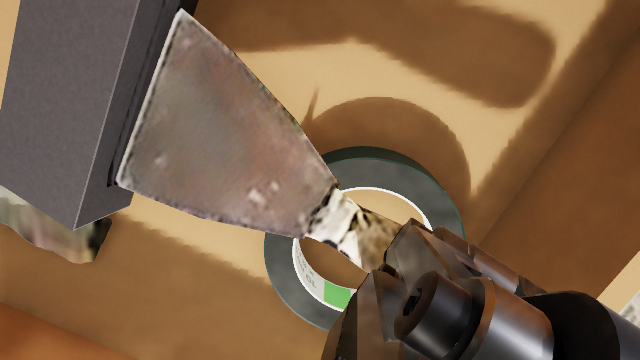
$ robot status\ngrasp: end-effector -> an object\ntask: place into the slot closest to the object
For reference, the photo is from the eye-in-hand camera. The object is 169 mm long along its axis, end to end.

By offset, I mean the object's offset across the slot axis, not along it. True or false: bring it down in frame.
True
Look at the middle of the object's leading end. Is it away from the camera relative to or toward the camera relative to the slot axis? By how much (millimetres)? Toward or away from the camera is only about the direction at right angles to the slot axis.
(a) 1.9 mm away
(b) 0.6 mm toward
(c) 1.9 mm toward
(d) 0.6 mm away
a
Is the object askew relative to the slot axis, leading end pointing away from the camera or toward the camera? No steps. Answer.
Toward
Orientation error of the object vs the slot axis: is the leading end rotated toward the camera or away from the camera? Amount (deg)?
5 degrees toward
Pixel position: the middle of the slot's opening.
(134, 99)
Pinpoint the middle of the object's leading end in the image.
(142, 101)
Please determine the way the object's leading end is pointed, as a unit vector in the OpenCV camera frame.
[-0.86, -0.51, 0.03]
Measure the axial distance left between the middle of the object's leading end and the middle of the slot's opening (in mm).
2.2
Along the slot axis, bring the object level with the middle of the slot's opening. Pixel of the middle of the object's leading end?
(138, 99)
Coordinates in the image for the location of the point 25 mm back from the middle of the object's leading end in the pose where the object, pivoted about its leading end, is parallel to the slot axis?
(198, 134)
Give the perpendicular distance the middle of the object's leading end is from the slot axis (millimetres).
2.1
